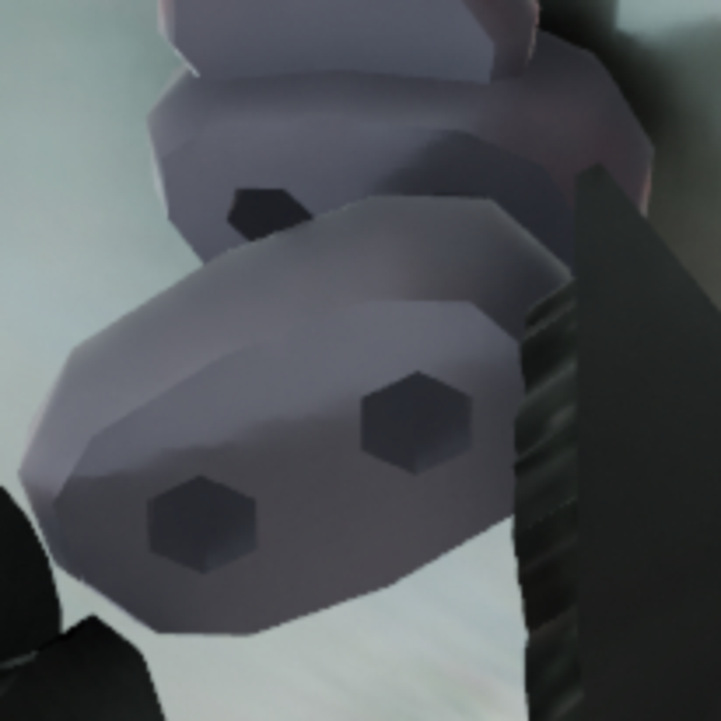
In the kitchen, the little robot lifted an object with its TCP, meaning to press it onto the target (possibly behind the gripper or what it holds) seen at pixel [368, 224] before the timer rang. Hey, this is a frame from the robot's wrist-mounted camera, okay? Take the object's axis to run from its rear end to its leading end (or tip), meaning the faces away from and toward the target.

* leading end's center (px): (311, 364)
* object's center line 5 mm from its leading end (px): (309, 439)
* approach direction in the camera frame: [0.28, -0.68, 0.67]
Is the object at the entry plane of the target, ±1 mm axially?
no
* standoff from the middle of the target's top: 8.4 mm
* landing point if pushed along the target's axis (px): (379, 216)
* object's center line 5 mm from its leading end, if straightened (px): (266, 461)
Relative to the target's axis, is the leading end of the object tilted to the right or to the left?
left
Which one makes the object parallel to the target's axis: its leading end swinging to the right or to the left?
right
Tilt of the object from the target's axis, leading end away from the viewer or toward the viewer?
away
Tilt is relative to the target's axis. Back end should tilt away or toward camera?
away
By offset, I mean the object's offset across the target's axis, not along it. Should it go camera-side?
No.
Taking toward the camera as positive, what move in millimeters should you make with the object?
-0.7 mm
